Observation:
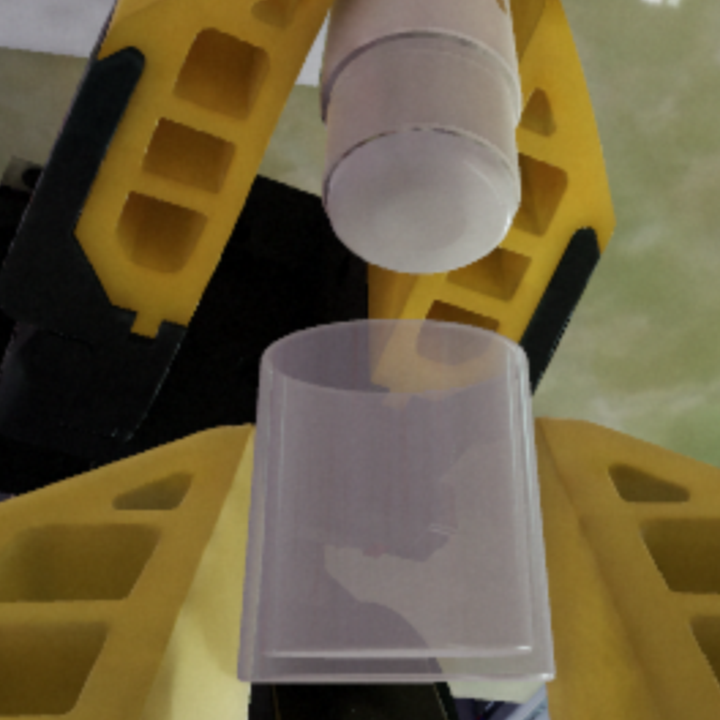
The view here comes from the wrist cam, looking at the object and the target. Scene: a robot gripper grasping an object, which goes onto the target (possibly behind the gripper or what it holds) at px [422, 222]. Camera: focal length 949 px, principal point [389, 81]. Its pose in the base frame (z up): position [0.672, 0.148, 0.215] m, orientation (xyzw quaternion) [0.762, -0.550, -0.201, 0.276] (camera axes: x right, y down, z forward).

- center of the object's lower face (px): [394, 360]
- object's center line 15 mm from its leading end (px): [395, 531]
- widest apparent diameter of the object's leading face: 265 px
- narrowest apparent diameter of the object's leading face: 77 px
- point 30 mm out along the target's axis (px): [431, 488]
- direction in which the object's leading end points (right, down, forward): [0.00, -0.84, 0.54]
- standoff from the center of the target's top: 16.9 mm
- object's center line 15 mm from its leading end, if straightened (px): [394, 514]
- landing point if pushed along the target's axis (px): [393, 226]
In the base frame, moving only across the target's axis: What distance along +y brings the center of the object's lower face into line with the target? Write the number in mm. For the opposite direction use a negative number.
-2.8
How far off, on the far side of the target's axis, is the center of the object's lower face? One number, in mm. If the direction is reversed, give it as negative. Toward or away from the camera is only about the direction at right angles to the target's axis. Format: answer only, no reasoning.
+0.6
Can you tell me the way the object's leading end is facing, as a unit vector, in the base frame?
[0.29, 0.10, -0.95]
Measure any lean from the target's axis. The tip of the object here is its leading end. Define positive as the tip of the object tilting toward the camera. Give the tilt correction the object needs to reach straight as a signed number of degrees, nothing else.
-18
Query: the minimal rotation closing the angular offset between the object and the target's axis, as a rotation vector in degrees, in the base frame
[-6, 17, 0]
